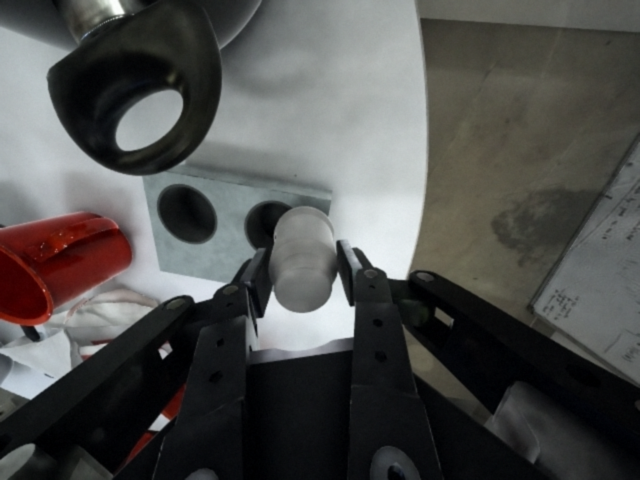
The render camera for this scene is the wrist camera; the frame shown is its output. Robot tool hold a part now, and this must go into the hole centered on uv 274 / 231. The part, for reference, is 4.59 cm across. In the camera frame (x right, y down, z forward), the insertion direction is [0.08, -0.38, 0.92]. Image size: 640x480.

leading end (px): [304, 234]
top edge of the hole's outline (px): [271, 203]
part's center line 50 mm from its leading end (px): [305, 268]
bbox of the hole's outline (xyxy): [246, 203, 302, 257]
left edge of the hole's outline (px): [246, 230]
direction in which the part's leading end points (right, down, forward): [-0.08, -0.39, 0.92]
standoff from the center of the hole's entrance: 5.3 mm
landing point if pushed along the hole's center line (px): [305, 232]
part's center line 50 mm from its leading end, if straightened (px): [290, 267]
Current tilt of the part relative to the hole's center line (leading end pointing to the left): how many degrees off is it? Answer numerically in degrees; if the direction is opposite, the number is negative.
9
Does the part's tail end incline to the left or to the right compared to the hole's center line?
right
